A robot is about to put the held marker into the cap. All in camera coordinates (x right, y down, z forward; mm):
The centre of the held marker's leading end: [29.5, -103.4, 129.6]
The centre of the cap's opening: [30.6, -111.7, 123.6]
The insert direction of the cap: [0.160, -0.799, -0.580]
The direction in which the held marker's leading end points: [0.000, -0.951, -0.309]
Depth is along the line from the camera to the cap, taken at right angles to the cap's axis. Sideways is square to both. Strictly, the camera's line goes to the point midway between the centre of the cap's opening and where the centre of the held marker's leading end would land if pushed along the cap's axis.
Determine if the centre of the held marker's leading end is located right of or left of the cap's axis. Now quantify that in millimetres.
right, 0.6 mm
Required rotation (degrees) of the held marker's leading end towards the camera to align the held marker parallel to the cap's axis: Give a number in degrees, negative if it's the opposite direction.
+16.6
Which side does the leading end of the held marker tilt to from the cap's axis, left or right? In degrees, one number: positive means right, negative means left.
-11.6
